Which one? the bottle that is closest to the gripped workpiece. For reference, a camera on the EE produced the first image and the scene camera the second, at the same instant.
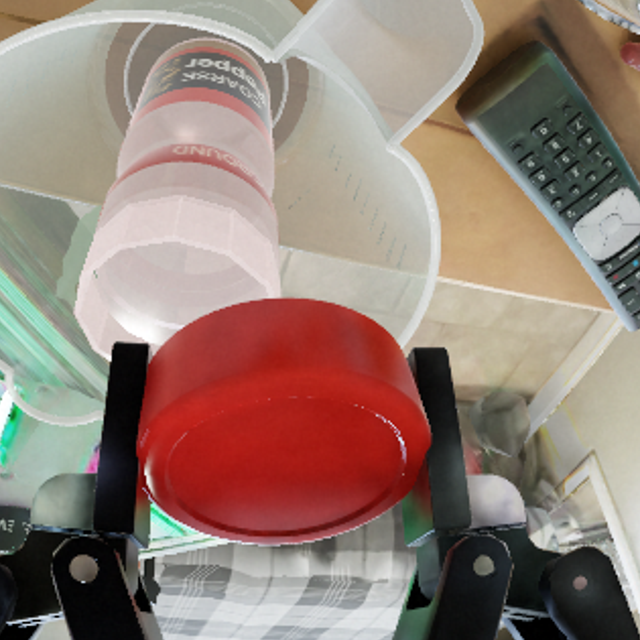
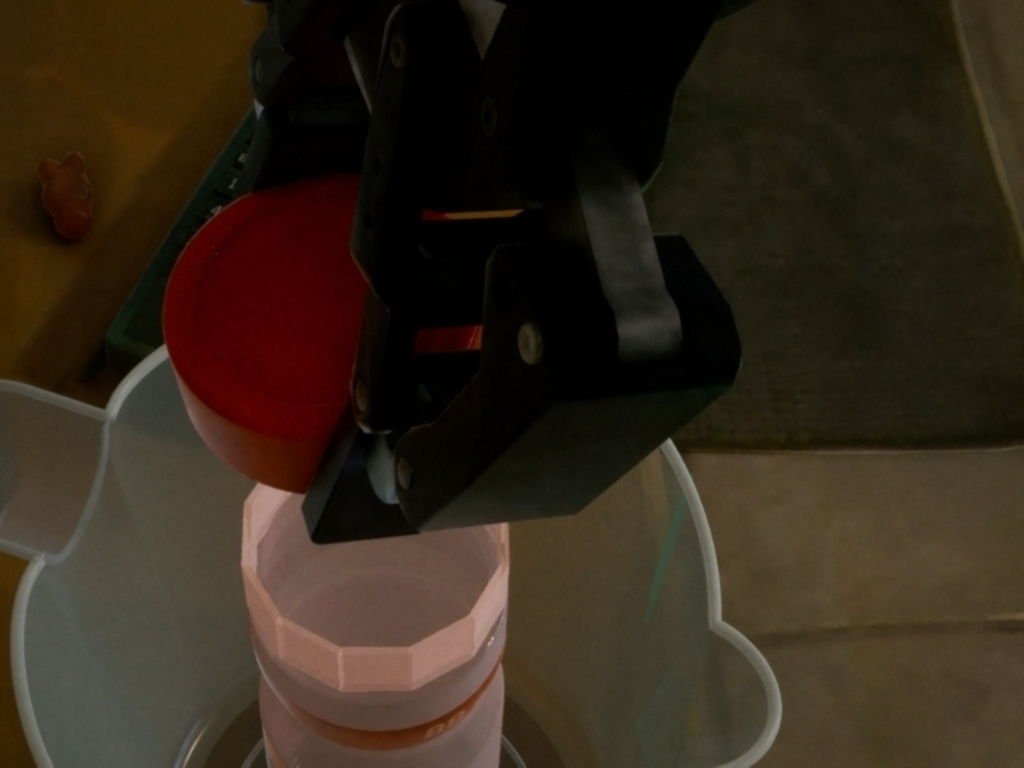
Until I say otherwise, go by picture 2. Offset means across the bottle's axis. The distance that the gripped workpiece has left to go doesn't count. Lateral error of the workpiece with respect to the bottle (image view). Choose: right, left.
Left
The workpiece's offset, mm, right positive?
-5 mm
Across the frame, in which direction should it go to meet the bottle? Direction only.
right
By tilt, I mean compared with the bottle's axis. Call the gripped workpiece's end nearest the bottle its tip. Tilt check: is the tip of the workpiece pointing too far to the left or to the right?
right
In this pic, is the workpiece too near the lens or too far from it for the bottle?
Too far
